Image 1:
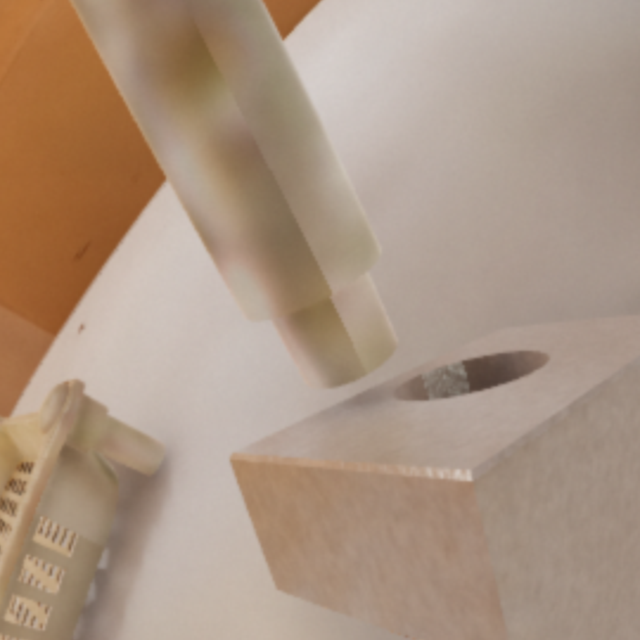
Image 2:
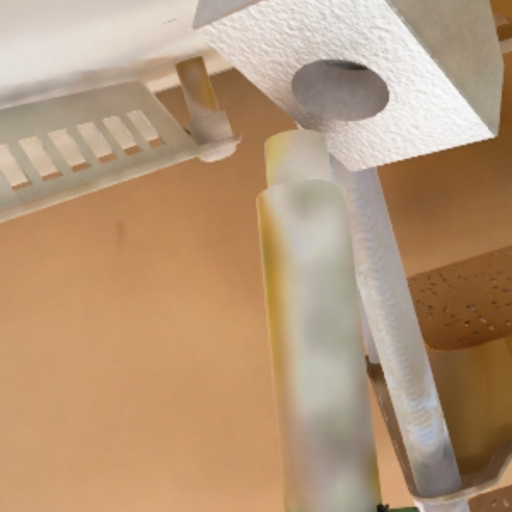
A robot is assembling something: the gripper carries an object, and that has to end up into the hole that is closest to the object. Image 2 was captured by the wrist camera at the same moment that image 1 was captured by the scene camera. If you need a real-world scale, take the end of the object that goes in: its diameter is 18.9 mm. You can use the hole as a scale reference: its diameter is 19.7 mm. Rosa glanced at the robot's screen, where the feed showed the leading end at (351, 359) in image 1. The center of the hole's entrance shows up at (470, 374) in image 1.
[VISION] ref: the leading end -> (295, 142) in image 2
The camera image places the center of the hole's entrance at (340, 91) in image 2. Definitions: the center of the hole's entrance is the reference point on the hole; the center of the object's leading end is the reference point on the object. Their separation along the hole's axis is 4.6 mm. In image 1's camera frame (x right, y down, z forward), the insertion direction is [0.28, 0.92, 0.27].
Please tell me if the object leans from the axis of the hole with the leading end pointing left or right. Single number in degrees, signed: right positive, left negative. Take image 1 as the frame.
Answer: 8.1

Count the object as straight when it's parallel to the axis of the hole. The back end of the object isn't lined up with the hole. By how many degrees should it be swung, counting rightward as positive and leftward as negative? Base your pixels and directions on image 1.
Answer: +8.1°

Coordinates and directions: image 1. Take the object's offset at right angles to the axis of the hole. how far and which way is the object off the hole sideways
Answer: 14.1 mm left

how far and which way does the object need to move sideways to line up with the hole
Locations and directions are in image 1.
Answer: 14.1 mm right

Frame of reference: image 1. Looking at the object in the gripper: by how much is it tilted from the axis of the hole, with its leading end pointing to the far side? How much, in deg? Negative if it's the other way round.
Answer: 15.7

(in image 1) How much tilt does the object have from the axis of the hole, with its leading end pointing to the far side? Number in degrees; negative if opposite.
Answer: 15.7

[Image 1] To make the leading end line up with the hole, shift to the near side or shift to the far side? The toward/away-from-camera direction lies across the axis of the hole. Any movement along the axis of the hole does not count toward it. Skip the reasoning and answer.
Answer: Near side

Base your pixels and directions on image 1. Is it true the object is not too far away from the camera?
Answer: No
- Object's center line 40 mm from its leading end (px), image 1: (208, 80)
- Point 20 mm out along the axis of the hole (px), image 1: (427, 214)
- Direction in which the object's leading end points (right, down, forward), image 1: [0.41, 0.77, 0.50]
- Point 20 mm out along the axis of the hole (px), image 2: (325, 179)
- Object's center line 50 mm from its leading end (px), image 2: (319, 374)
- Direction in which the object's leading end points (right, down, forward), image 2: [-0.10, -0.98, 0.17]
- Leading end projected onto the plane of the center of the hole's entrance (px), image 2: (298, 124)
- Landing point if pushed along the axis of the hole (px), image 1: (360, 392)

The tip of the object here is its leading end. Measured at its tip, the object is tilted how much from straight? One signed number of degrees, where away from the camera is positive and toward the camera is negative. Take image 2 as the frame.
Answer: -8.8°

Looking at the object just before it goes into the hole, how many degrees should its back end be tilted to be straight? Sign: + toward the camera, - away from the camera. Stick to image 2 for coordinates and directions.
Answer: +8.8°
